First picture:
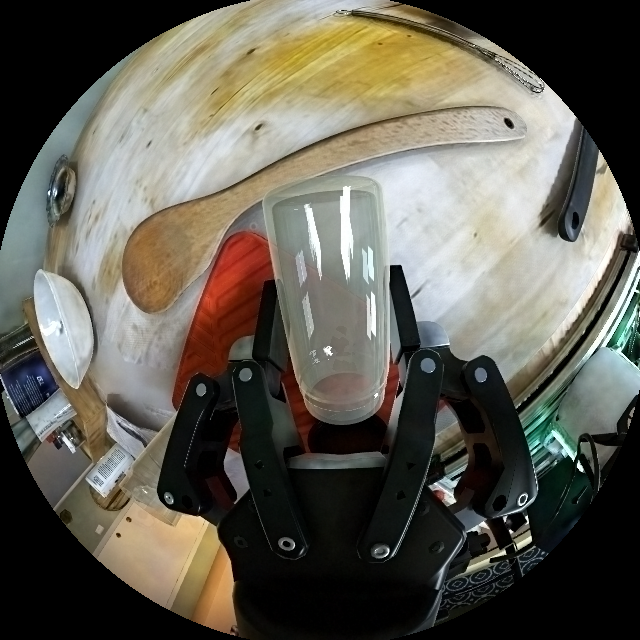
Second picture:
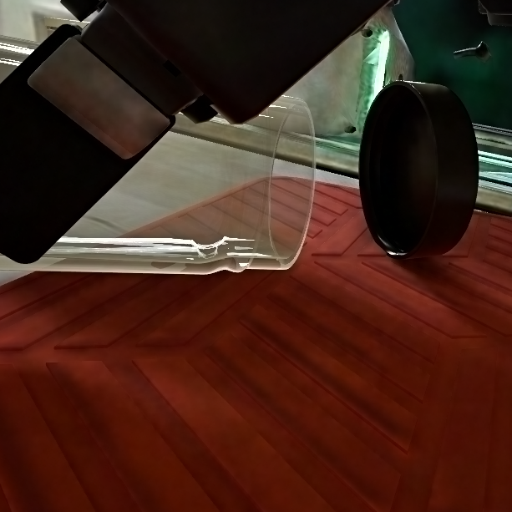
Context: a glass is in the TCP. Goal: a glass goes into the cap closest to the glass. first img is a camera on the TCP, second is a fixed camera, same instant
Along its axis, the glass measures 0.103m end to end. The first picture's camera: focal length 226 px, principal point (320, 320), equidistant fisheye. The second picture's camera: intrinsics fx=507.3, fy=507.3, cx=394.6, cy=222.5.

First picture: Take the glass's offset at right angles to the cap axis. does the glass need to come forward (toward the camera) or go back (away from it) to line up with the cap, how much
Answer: forward, 3 mm
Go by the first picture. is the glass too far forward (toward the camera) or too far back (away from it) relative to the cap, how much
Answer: too far back, 3 mm
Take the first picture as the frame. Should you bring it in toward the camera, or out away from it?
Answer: In toward the camera
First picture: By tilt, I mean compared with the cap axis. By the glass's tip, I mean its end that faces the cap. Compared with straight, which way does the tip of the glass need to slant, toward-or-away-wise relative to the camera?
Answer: Toward the camera
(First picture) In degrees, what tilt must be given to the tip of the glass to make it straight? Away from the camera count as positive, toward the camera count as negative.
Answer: -7°
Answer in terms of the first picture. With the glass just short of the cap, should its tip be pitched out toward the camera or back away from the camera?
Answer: Out toward the camera
